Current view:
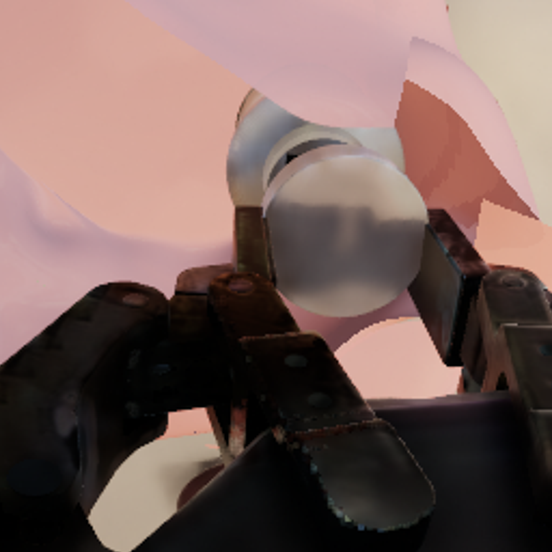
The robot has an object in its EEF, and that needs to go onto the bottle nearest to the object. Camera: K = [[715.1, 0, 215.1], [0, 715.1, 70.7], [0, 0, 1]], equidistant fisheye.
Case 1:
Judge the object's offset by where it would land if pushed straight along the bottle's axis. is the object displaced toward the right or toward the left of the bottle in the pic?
toward the right
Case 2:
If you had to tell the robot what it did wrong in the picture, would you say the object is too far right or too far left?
I'd say it's too far right.
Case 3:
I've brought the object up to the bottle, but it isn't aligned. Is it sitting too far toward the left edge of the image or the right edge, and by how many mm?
The right edge, 1.7 mm
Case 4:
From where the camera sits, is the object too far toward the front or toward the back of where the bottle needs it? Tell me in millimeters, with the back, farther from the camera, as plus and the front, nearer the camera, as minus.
+1.5 mm
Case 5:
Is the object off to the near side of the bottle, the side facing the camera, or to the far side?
far
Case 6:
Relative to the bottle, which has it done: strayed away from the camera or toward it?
away
